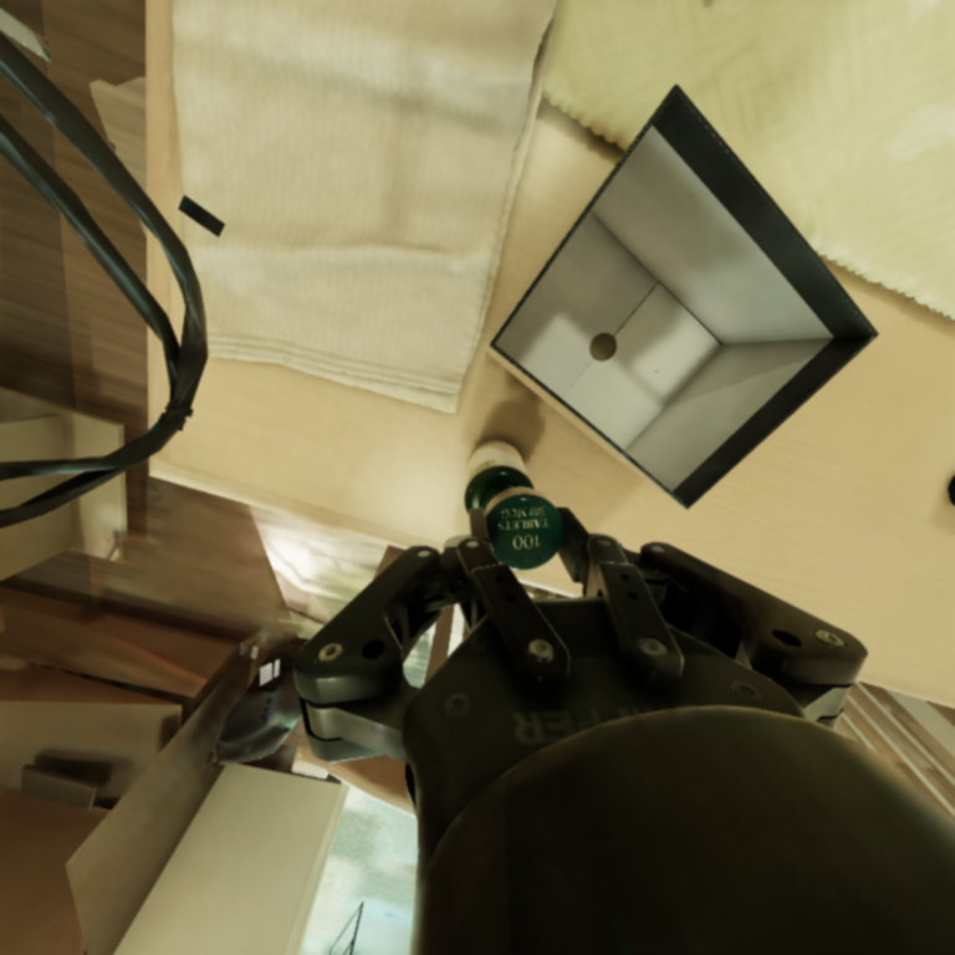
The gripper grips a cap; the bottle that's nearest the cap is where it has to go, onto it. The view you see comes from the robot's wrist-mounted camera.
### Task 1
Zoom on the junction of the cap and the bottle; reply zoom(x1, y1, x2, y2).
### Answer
zoom(400, 410, 590, 600)
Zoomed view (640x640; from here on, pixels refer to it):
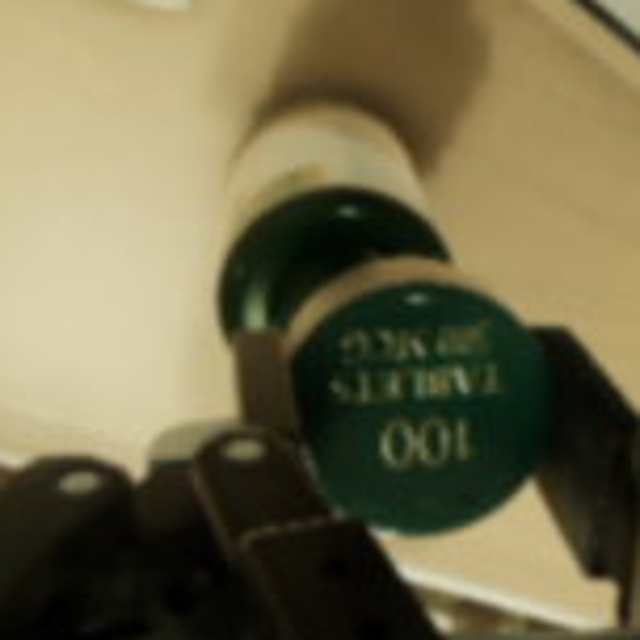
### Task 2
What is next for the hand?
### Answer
Tilt the cap's rear end 2 degrees to the left and 6 degrees further from the camera, pivoting on its leading end. Move the cap 9 mm to the left and 11 mm further from the camera. Then slide it straight on.
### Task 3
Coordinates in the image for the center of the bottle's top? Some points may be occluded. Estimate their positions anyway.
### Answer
(346, 356)
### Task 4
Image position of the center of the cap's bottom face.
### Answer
(402, 377)
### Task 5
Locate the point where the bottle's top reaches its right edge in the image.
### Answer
(428, 340)
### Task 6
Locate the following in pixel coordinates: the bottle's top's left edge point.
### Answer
(265, 372)
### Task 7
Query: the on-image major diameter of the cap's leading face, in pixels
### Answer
254 px
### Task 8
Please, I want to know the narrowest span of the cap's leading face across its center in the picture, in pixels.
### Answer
233 px
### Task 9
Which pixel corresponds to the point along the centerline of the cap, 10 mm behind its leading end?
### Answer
(412, 403)
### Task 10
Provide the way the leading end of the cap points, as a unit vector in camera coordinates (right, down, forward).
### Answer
[-0.02, -0.25, 0.97]
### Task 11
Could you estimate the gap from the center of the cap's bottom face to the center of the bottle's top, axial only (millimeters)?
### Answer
32 mm
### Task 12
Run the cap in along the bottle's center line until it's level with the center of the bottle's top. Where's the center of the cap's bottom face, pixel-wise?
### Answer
(380, 294)
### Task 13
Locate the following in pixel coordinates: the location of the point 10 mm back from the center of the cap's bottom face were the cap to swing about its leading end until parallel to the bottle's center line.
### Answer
(411, 410)
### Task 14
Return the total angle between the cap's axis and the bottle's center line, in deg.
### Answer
6 degrees
